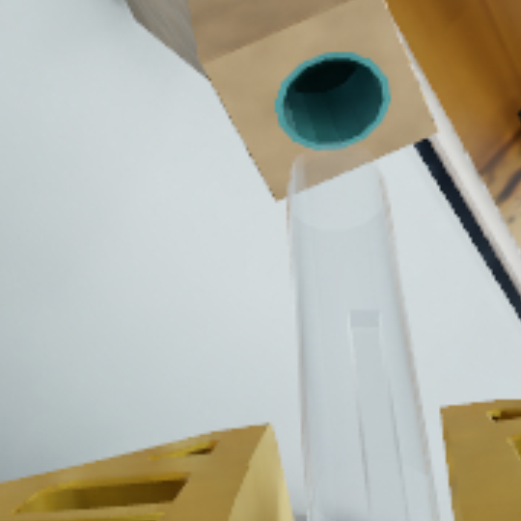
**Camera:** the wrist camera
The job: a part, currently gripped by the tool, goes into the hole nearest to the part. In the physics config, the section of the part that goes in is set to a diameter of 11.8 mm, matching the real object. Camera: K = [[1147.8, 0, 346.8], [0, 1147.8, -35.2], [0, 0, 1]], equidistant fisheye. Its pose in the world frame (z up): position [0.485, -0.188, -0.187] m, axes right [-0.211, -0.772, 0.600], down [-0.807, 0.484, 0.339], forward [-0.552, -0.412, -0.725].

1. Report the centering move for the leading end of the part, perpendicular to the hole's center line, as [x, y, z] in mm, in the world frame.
[3.5, -2.5, 0.8]
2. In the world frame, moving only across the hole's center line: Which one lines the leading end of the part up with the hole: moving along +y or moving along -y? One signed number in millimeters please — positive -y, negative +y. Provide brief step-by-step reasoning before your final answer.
Move right ≈ 2.7 mm, along [0.02, -0.91, 0.42]
Move to the far side ≈ -3.4 mm, along [-1.00, 0.01, 0.09]
y: 2.7 × -0.91 + -3.4 × 0.01 = -2.5 mm
Answer: 2.5
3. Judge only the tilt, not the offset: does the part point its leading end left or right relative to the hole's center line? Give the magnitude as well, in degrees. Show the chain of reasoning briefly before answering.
Leading end at (335, 176)
30 mm back along its center line: (356, 370)
If it were straight, that would be at (395, 357)
The difference has a component of 40.7 px left
At about 10.3 px/mm, that's 40.7 / 10.3 = 4.0 mm
Its tail end leans asin(4.0 / 30) = 8° that way, so its leading end points right
Answer: Right, 8 degrees
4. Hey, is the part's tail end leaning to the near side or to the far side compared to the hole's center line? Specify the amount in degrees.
0 degrees
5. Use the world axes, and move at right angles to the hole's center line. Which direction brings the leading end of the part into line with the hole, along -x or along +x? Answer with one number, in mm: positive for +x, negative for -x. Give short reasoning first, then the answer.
Move right ≈ 2.7 mm, along [0.02, -0.91, 0.42]
Move to the far side ≈ -3.4 mm, along [-1.00, 0.01, 0.09]
x: 2.7 × 0.02 + -3.4 × -1.0 = 3.5 mm
Answer: 3.5
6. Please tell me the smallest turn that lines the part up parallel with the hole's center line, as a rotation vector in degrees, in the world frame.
[8, 0, -1]
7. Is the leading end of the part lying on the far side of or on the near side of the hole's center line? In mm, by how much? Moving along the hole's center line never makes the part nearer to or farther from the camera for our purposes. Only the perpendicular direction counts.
Far side, 3.4 mm
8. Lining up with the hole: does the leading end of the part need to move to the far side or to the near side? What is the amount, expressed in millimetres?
Near side, 3.4 mm
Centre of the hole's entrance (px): (333, 102)
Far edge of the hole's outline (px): (346, 141)
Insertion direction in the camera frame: [-0.20, -0.44, 0.87]
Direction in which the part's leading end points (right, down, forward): [-0.08, -0.48, 0.87]
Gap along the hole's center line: 9.7 mm
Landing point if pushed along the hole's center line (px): (319, 130)
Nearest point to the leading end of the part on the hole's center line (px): (349, 147)
